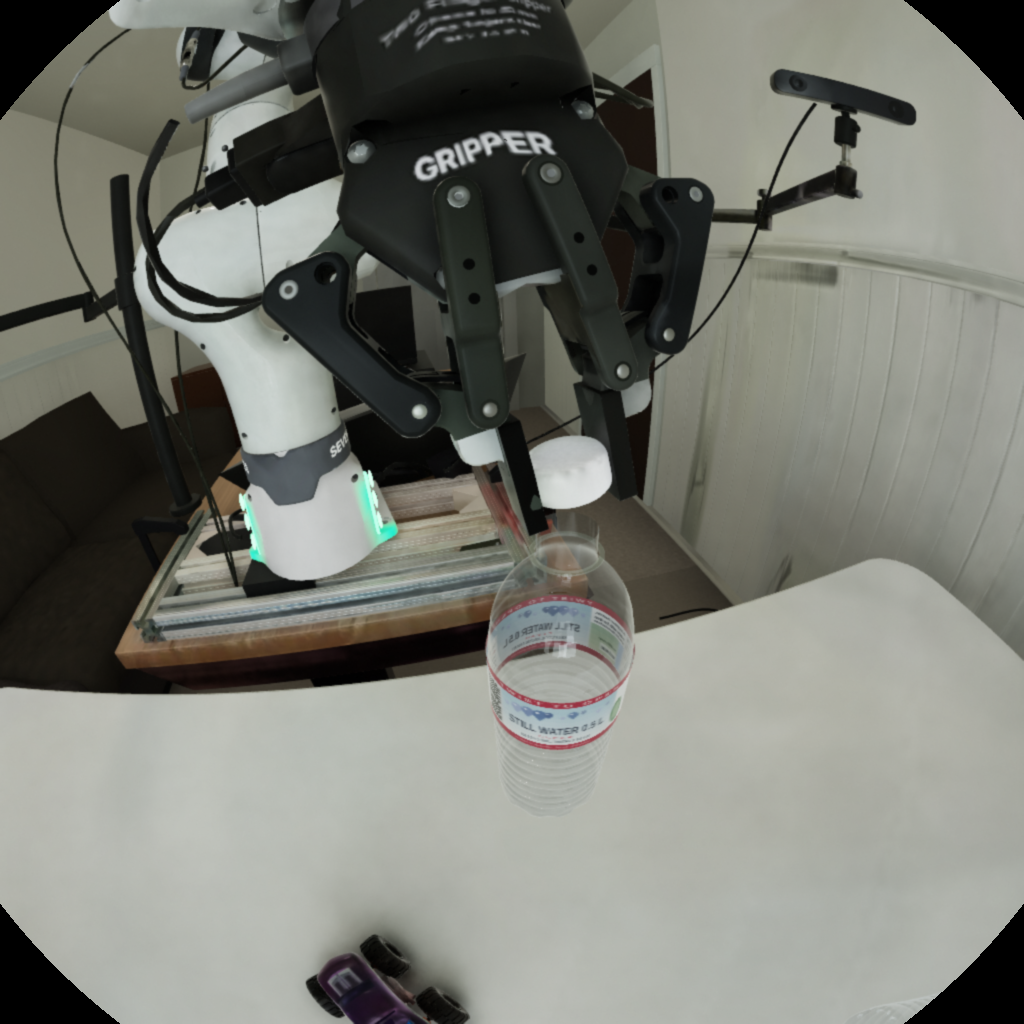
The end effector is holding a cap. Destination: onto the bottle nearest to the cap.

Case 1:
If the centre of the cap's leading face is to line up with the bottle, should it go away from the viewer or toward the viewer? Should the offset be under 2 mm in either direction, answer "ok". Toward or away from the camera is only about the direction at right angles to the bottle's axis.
ok
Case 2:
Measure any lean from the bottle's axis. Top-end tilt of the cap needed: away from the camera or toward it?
The top end needs tilting 7° away from the camera.
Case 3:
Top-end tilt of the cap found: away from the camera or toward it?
The top end is tilted 7° toward the camera.
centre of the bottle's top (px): (567, 527)
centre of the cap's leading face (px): (569, 484)
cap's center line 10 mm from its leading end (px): (564, 458)
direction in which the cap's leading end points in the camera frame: [0.24, 0.80, 0.55]
